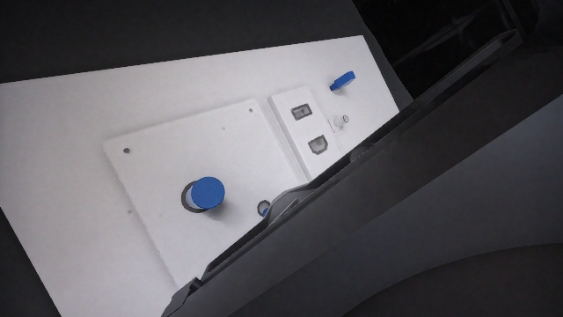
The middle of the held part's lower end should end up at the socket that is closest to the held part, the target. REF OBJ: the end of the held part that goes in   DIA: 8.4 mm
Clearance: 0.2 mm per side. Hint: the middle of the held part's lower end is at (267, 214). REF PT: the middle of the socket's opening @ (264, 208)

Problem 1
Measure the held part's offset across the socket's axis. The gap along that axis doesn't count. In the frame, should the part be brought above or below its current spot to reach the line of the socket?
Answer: Above
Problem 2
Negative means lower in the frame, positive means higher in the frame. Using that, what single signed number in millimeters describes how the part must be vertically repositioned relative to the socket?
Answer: +4.1 mm
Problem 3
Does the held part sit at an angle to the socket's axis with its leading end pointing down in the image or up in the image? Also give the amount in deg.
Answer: Unclear from this view: probably between 20 deg up and 35 deg down. A closer look or another angle would help.
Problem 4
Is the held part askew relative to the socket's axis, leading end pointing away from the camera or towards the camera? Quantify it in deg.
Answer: Unclear from this view: somewhere between 31 deg towards and 24 deg away. A closer look or another angle would help.
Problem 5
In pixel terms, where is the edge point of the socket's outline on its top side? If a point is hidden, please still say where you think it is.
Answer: (265, 202)
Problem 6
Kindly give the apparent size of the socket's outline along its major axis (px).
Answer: 12 px
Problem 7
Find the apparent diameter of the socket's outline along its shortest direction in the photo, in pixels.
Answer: 10 px
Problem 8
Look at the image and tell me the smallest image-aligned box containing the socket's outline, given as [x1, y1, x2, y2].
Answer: [259, 202, 269, 214]
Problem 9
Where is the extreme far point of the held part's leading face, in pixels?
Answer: (271, 214)
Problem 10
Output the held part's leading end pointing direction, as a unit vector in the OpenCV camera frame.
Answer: [-0.60, 0.38, 0.70]
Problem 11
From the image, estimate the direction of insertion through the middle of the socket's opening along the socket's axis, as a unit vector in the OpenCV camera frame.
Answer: [-0.47, 0.21, 0.85]
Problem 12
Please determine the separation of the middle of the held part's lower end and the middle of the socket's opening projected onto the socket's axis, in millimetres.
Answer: 5.1 mm
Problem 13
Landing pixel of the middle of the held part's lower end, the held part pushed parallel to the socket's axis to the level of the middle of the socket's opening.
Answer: (264, 214)
